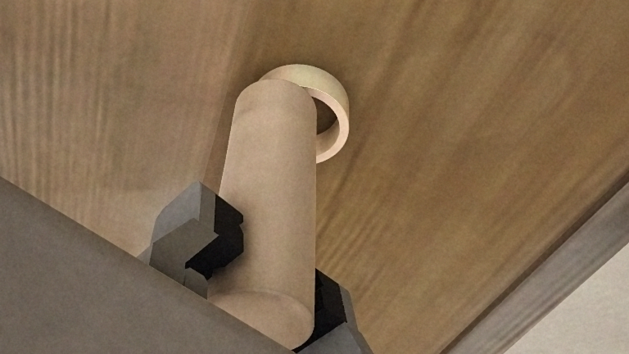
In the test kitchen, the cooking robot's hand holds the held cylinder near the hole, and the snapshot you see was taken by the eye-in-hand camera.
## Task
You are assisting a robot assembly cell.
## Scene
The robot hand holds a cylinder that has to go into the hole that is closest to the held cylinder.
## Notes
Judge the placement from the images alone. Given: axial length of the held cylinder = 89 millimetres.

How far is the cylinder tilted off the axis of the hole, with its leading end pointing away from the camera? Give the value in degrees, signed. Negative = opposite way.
1
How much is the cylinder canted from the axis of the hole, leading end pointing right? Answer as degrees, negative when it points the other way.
-1
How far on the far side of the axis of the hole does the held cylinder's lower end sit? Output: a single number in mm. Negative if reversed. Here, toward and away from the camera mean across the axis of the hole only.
-12
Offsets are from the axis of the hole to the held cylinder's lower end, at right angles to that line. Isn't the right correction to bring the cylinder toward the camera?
No
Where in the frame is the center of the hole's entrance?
[297, 128]
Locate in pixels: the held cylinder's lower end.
[276, 111]
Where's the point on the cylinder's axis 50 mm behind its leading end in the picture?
[264, 211]
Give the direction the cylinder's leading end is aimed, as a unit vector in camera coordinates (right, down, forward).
[0.02, -0.68, 0.73]
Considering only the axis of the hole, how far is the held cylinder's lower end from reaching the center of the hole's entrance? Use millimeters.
7 mm
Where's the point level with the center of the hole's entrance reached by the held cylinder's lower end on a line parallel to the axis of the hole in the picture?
[277, 100]
